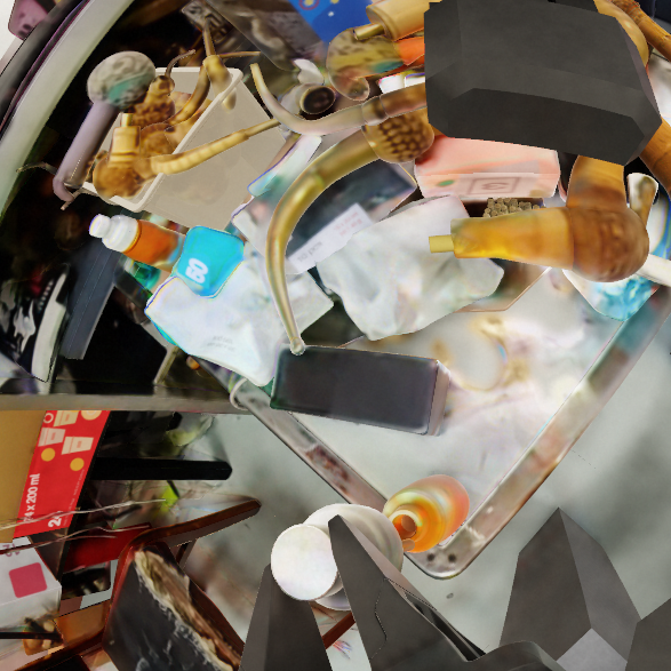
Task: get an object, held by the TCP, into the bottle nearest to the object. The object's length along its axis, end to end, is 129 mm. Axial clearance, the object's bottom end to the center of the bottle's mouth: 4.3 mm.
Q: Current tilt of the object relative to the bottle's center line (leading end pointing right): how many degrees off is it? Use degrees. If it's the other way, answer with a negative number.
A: -2.0
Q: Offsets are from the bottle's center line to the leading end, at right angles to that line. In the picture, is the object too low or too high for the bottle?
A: It's too low in the picture.
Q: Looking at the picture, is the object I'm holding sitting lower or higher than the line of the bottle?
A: lower
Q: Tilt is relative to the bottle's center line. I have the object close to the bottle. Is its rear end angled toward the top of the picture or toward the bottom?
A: Top
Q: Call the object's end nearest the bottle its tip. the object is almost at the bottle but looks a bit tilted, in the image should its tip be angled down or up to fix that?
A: its tip should be angled up.
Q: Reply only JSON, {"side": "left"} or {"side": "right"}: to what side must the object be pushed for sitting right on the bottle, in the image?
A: {"side": "left"}
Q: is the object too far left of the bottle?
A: no
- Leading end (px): (409, 544)
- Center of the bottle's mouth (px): (403, 526)
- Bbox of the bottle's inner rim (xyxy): [391, 514, 415, 539]
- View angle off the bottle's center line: 20.9°
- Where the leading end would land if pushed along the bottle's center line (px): (411, 542)
